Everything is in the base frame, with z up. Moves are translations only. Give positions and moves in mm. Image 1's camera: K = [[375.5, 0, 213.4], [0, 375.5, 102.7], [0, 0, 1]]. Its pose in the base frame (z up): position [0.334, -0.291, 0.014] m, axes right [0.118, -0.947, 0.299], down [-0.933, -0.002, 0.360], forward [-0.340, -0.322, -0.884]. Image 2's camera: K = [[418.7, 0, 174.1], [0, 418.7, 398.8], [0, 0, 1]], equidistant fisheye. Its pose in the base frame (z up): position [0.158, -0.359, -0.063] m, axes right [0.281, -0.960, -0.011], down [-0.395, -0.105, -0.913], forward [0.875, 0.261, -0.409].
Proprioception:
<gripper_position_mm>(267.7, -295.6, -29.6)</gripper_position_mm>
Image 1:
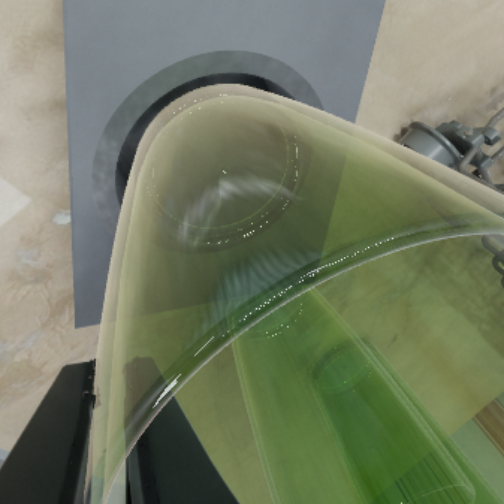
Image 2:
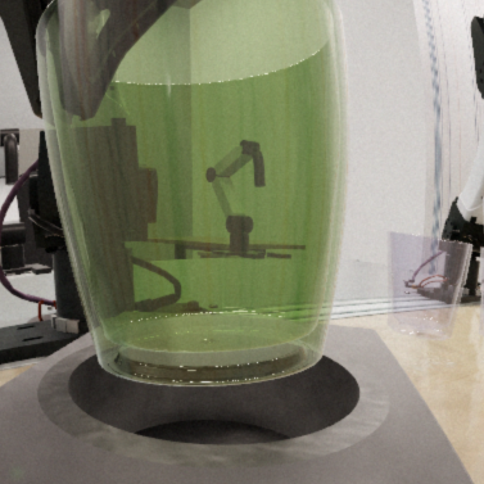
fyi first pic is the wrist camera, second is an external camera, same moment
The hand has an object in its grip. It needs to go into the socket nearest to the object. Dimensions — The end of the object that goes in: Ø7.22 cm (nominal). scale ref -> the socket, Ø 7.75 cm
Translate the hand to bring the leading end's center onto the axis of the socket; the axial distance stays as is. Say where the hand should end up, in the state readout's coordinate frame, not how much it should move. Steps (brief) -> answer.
Now at (267.7, -295.6, -29.6)
Move by (-5.0, -2.2, 0.0)
x: 267.7 - 5.0 = 262.7
y: -295.6 - 2.2 = -297.8
z: -29.6 + 0.0 = -29.6
Answer: (262.7, -297.8, -29.6)
